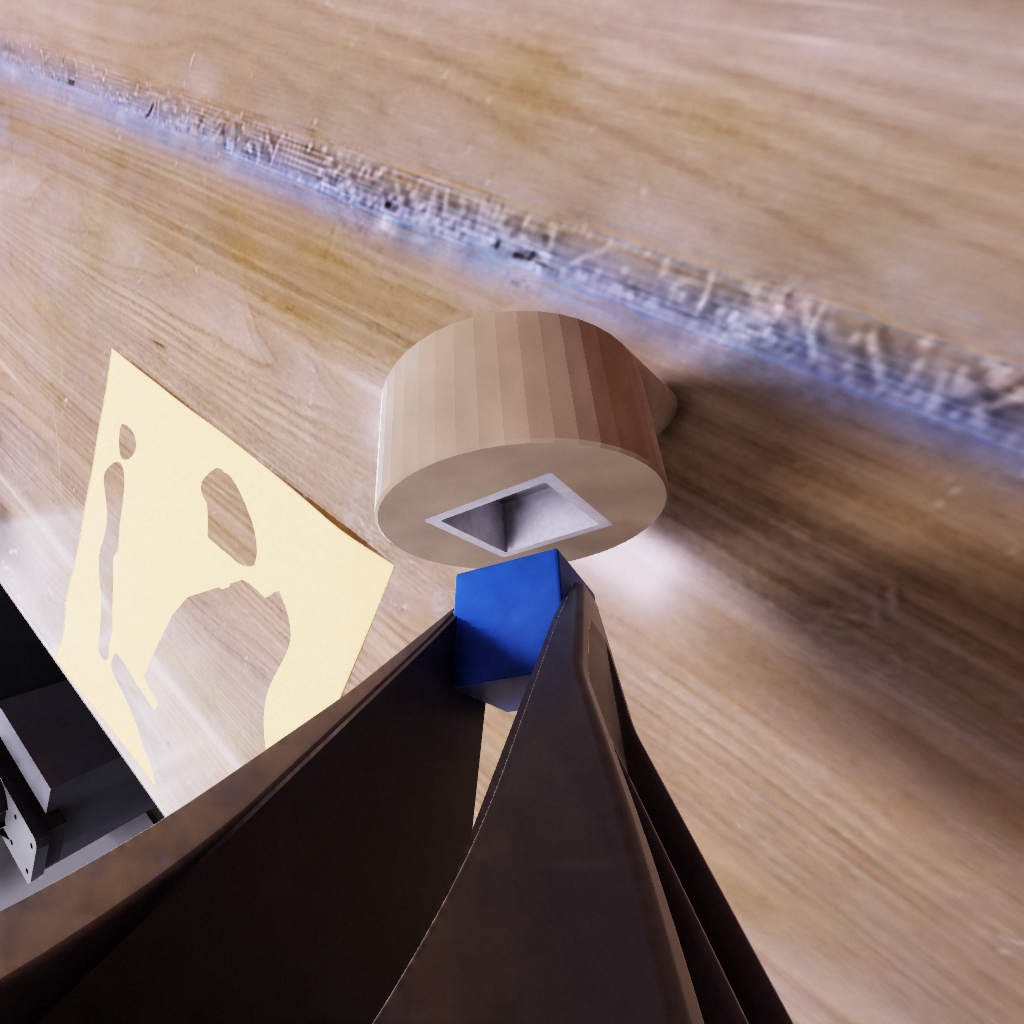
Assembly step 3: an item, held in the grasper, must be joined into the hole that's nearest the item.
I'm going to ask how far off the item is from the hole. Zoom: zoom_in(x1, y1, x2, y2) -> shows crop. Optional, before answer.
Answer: zoom_in(340, 410, 690, 760)
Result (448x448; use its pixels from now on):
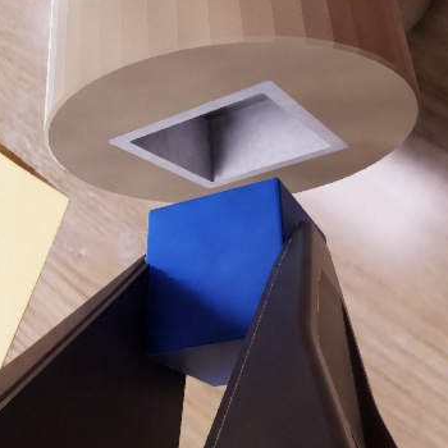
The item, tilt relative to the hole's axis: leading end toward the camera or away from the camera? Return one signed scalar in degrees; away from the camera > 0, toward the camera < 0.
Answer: 10.2
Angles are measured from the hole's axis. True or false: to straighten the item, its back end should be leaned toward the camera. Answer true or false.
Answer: false
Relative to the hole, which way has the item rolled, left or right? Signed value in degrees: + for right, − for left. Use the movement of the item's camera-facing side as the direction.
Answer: 6.7
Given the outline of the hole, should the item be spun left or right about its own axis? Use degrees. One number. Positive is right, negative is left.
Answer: -6.7
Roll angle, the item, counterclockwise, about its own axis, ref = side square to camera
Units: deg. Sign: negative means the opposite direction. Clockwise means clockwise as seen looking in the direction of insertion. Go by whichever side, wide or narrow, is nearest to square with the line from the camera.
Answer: 23.8
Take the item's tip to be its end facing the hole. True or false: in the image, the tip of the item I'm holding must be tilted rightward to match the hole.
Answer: False
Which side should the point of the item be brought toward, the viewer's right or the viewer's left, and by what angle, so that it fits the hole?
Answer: The viewer's left, 2.7°
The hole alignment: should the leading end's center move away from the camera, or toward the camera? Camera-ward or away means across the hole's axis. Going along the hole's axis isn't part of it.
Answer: toward
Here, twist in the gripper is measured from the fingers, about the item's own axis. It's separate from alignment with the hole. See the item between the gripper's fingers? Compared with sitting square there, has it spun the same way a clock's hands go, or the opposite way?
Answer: It has spun the opposite way to a clock's hands, by 3.2°.
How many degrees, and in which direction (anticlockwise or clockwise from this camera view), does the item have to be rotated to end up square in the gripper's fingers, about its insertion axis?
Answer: 3.2°, clockwise
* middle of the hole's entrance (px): (233, 144)
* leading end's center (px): (240, 222)
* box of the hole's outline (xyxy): [128, 92, 331, 182]
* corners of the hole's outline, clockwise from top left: (128, 141), (262, 92), (331, 146), (212, 182)
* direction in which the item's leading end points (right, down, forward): [-0.02, -0.81, 0.59]
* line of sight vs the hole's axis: 65.6°
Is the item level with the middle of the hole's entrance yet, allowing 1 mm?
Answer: no
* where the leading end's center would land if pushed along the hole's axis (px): (234, 154)
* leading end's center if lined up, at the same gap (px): (240, 214)
